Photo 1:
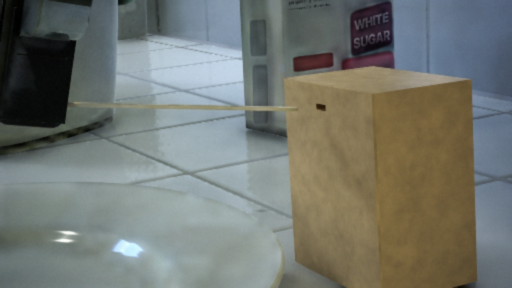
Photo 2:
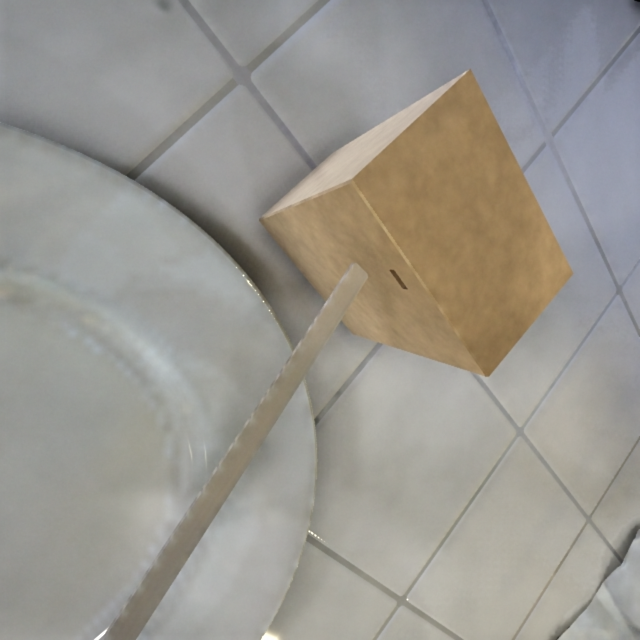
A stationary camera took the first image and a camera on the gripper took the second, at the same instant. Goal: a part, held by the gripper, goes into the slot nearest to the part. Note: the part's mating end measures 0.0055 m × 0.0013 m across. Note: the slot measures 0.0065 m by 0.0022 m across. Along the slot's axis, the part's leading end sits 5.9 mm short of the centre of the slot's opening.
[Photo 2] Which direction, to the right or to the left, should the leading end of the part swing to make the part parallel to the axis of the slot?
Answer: Right
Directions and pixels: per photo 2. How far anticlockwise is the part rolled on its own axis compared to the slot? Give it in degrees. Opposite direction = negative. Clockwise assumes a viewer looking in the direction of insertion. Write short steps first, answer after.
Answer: Across its leading end, its midline runs from (353, 261) to (368, 276)
Matched to the slot, that would run from (353, 261) to (367, 276)
So it's rolled about 1° anticlockwise
Answer: 1
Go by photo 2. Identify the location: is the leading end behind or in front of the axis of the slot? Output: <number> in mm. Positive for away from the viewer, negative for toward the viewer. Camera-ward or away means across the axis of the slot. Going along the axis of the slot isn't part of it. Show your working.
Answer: Photo 2: leading end at (360, 269), slot at (398, 279)
Photo 1: leading end at (294, 109), slot at (320, 107)
Let g be the gap along the axis, d the offset away from photo 2's camera, and s the offset to the right in photo 2
s ≈ -8.2 mm
In photo 2 it looks 4.1 mm out along the axis: 0.91 g + 0.41 d + 0.02 s = 4.1
In photo 1 it looks -0.8 mm across the axis (down is positive): 0.98 d - 0.22 s = -0.8
Solving: g = 5.9 mm, d = -2.7 mm
Answer: -2.7
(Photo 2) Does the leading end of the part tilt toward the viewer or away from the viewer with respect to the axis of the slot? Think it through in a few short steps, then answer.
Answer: If it were straight, the part would be seen about 69° from end-on
It's seen about 63° from end-on
Its tail end leans 69 - 63 = 6° toward the viewer, so its leading end points away from the viewer
Answer: Away
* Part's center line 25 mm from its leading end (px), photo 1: (236, 107)
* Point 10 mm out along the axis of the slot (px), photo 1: (296, 111)
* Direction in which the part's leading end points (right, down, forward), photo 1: [0.82, 0.00, 0.57]
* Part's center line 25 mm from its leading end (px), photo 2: (303, 356)
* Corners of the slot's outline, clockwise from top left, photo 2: (388, 269), (393, 269), (408, 289), (402, 289)
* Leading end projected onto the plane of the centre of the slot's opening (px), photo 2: (377, 252)
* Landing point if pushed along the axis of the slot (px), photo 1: (308, 106)
